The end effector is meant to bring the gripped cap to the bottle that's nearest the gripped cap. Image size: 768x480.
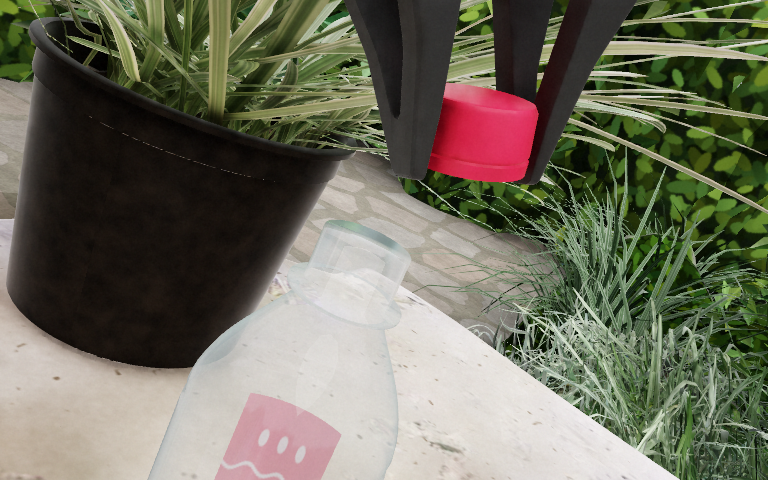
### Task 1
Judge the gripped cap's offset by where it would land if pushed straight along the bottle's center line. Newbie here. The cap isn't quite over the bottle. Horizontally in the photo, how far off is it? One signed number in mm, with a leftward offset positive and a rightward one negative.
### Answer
-14.6 mm

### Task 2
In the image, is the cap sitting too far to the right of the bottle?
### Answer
Yes

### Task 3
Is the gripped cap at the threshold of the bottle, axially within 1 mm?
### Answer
No

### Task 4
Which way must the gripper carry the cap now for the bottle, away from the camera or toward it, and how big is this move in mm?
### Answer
Toward the camera, 6.8 mm.

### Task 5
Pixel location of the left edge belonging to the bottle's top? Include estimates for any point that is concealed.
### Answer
(325, 222)

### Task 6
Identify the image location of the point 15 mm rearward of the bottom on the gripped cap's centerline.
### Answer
(476, 106)

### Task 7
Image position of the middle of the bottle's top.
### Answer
(368, 241)

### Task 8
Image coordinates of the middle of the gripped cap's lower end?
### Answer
(465, 162)

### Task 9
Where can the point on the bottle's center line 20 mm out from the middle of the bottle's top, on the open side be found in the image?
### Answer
(398, 173)

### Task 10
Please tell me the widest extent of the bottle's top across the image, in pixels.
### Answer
94 px

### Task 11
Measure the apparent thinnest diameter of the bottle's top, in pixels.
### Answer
28 px

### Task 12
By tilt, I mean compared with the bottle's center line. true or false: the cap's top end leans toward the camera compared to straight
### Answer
true

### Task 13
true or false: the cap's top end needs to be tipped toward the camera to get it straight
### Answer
false

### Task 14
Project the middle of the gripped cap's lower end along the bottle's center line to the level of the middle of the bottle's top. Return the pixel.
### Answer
(420, 257)

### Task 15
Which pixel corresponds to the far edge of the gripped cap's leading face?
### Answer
(467, 149)
